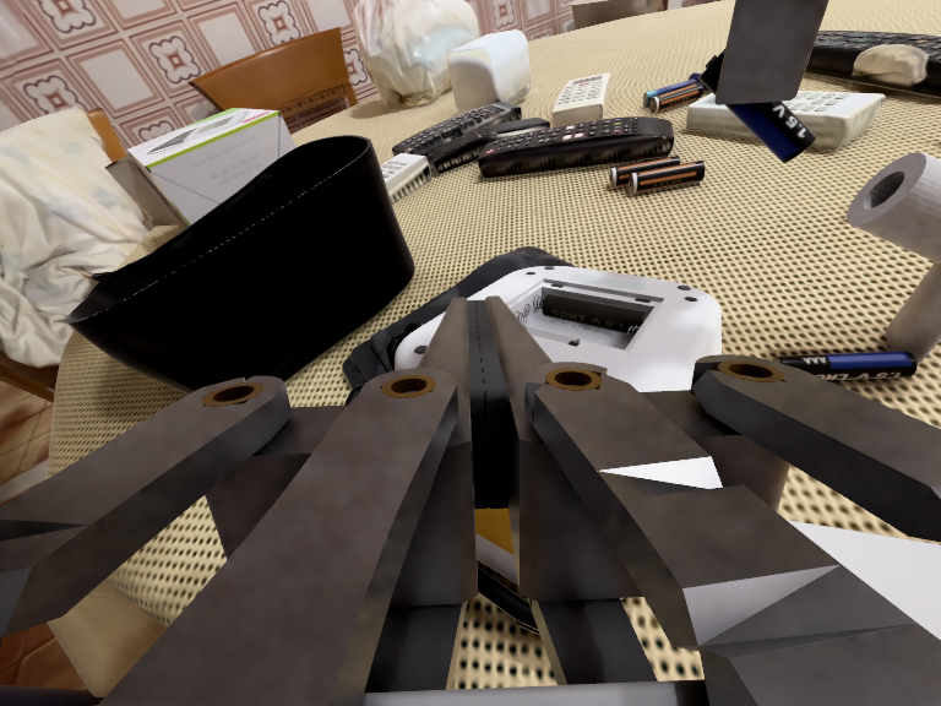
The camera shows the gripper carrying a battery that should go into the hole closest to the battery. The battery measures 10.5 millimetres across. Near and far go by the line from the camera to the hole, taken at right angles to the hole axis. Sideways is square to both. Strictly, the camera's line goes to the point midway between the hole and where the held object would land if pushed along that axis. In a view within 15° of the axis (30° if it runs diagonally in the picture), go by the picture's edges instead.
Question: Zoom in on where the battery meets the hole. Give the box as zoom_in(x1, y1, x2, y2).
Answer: zoom_in(670, 0, 910, 240)
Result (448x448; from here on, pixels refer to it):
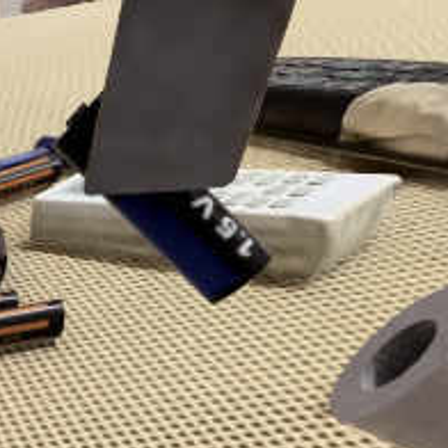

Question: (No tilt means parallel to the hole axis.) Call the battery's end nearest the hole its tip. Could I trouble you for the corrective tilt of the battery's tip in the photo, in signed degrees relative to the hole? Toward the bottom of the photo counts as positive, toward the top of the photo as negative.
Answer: -17°

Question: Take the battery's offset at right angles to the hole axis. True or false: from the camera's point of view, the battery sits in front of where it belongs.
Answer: False

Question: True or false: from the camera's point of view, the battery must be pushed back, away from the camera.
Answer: False
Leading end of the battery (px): (242, 281)
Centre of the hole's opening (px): (397, 355)
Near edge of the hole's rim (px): (415, 363)
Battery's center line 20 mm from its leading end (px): (166, 206)
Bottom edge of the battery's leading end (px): (212, 306)
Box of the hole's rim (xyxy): [360, 319, 437, 389]
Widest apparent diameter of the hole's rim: 99 px
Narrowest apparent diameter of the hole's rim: 35 px
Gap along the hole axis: 29.5 mm
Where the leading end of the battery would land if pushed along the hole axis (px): (397, 347)
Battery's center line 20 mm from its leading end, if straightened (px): (140, 238)
